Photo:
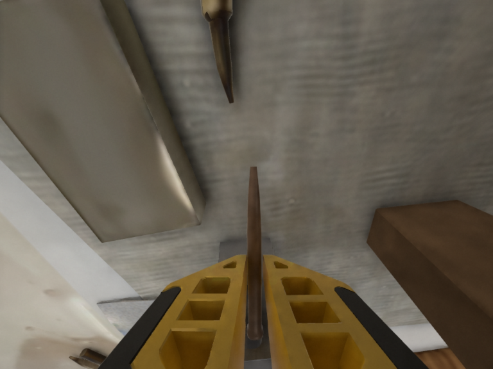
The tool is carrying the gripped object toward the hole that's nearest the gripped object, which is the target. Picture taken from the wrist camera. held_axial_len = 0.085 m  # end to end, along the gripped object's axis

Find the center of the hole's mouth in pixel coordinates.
(251, 336)
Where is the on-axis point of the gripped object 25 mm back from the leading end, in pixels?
(254, 290)
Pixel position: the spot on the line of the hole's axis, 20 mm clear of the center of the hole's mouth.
(250, 315)
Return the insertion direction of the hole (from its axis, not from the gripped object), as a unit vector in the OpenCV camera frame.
[0.05, 0.87, 0.49]
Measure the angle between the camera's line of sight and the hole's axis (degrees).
21
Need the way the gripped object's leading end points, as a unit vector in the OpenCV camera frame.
[0.02, 0.98, 0.18]
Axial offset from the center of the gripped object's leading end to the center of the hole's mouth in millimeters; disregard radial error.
1.9 mm
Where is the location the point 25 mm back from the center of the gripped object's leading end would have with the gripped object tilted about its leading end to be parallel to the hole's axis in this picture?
(253, 306)
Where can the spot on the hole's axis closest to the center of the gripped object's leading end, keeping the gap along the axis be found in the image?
(251, 334)
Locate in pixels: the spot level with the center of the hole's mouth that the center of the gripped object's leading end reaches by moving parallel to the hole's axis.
(255, 335)
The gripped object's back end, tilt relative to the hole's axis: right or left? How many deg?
2° right
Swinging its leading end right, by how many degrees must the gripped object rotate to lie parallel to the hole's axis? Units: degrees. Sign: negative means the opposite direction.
+2
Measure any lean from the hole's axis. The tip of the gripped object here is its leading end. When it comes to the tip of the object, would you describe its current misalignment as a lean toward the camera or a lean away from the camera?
Toward
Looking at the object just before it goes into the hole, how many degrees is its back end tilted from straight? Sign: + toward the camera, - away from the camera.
-19°
